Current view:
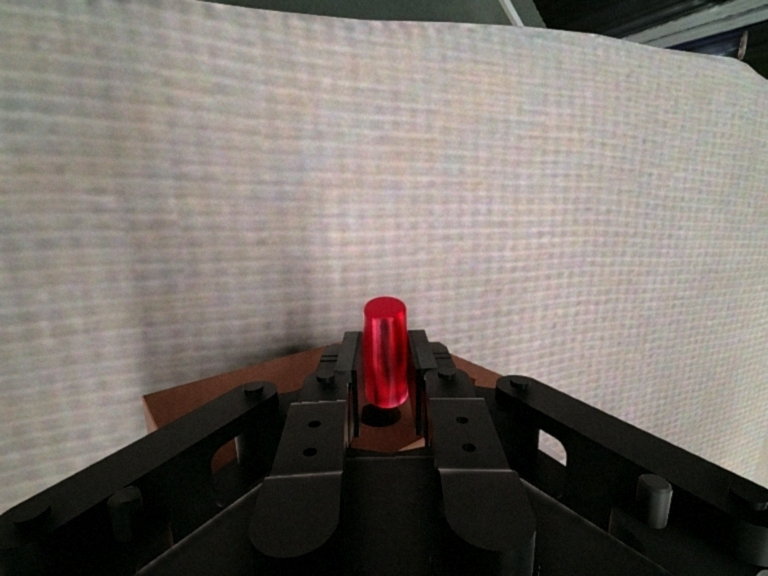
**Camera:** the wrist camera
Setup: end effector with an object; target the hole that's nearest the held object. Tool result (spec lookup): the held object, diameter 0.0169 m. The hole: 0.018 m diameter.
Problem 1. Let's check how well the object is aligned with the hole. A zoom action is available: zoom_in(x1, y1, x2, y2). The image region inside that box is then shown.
zoom_in(300, 240, 530, 470)
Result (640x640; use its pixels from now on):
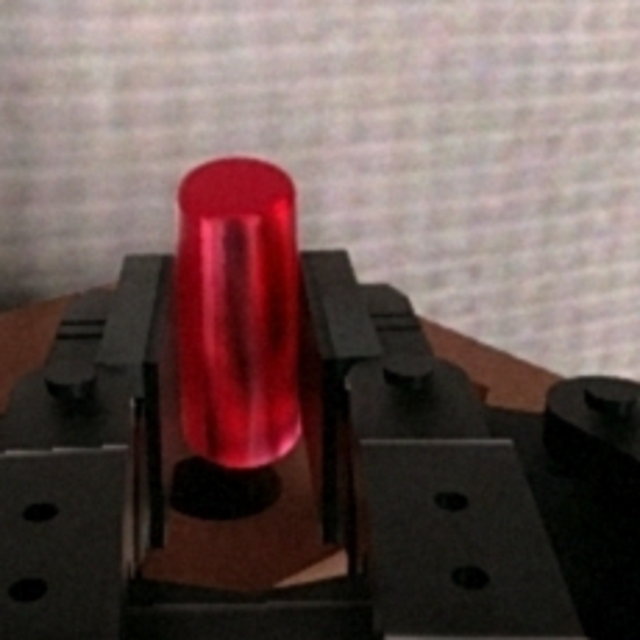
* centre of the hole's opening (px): [220, 485]
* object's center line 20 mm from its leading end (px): [239, 315]
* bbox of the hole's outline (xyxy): [157, 452, 283, 520]
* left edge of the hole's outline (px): [157, 485]
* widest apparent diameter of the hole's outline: 125 px
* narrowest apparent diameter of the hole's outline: 68 px
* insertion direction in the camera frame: [0.00, 0.97, 0.25]
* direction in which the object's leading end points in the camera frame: [0.02, 0.86, 0.51]
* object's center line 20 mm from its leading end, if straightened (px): [241, 294]
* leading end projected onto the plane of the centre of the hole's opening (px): [241, 477]

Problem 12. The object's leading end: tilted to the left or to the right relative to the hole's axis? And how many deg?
1 degree right

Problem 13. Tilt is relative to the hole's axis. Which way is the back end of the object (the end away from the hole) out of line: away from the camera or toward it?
Toward it

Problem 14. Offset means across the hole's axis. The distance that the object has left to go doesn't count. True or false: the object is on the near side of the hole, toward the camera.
False
